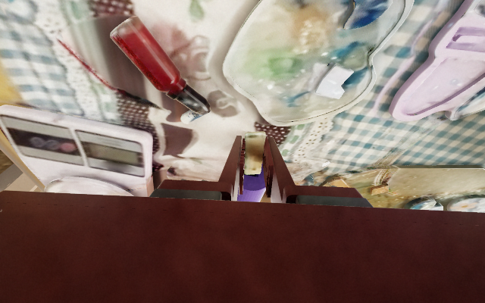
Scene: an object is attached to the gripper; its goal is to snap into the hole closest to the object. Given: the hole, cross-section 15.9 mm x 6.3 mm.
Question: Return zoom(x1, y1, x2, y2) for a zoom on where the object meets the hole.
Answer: zoom(190, 110, 300, 220)
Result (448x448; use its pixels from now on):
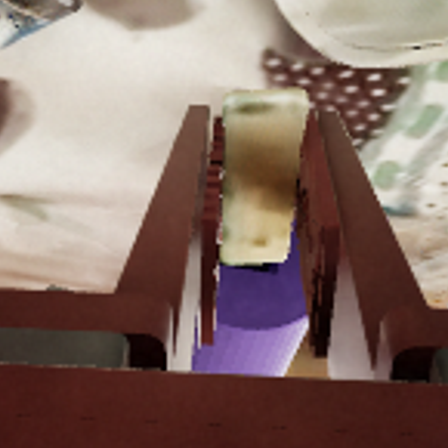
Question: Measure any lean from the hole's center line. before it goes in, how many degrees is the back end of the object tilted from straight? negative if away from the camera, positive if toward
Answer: -6.3°
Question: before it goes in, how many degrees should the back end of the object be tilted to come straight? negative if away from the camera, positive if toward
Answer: +6.3°
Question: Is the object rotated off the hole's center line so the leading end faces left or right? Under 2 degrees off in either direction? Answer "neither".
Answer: right
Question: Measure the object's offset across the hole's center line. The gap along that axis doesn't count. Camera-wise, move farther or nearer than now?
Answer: Farther
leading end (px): [252, 259]
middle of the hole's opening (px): [242, 257]
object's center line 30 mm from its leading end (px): [260, 131]
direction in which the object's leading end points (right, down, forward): [-0.02, 0.82, 0.57]
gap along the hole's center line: 10 mm
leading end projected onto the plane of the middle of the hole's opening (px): [241, 289]
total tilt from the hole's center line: 14.0 degrees
